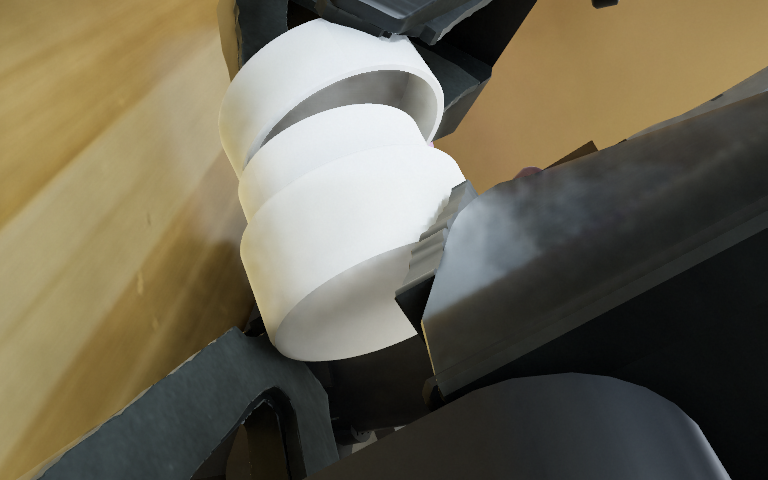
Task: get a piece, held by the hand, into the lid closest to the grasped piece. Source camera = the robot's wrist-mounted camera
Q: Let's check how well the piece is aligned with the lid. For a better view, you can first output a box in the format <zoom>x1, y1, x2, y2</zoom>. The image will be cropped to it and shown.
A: <zoom>130, 0, 590, 460</zoom>
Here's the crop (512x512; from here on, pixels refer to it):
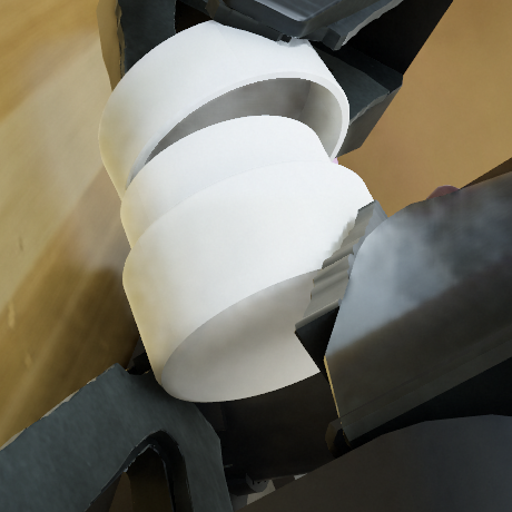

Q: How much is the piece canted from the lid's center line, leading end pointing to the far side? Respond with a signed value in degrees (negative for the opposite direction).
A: 0

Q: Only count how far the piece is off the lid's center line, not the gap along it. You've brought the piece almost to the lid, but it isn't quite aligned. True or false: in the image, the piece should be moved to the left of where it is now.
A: False

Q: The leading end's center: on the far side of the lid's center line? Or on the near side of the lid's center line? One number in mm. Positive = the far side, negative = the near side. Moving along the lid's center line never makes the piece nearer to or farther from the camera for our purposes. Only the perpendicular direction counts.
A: 0

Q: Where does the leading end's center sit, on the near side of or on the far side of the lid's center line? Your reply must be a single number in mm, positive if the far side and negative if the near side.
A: 0

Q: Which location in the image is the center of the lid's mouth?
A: (242, 164)

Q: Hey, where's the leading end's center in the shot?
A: (224, 188)

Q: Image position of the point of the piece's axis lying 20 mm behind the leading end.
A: (278, 313)

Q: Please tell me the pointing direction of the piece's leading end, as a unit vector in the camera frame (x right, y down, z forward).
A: [-0.37, -0.82, 0.43]

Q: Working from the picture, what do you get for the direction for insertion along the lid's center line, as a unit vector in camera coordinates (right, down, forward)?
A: [-0.45, -0.78, 0.44]

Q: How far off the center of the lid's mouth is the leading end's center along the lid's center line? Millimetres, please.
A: 2 mm

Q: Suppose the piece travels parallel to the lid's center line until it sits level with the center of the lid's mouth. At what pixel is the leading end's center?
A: (218, 179)

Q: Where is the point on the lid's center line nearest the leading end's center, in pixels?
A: (248, 174)
